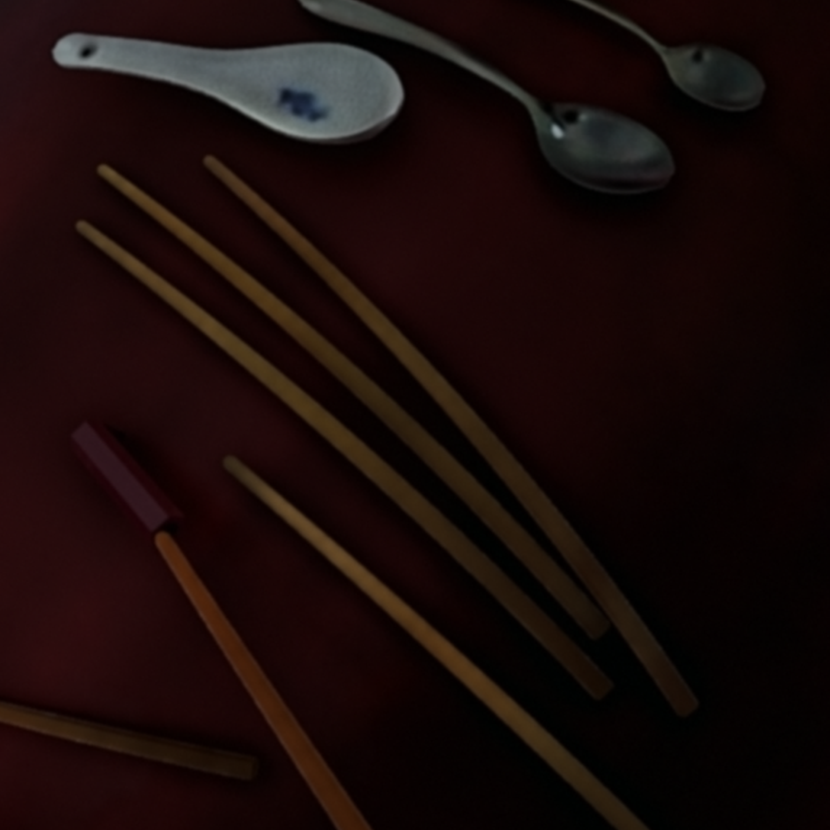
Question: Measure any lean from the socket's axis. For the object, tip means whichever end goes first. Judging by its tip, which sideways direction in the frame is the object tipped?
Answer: Right

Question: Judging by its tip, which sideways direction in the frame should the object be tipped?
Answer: Left

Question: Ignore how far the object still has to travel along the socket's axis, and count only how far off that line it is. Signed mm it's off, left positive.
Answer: 2 mm

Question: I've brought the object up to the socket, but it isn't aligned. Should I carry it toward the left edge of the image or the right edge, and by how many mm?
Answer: The right edge, 2 mm

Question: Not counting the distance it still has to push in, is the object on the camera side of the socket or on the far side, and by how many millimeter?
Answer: On the camera side, 4 mm.

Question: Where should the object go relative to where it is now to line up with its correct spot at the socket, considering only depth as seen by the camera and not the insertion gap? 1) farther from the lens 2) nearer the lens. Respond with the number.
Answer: 1

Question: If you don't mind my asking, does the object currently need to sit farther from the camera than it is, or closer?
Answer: farther

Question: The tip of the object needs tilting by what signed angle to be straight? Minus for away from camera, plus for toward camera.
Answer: +6°

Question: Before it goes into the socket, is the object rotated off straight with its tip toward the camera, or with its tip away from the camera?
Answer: It's rotated with its tip away from the camera.
